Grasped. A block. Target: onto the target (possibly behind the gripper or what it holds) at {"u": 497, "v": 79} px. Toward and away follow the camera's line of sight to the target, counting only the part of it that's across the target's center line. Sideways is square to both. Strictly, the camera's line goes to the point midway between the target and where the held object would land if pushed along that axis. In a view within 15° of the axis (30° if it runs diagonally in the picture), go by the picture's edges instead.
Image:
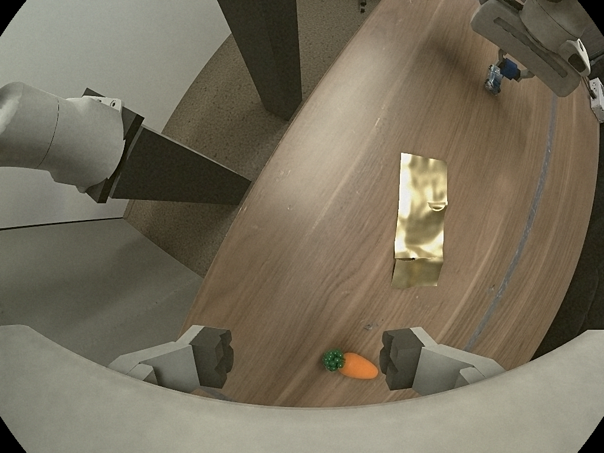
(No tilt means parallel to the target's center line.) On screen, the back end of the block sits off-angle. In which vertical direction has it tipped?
Up
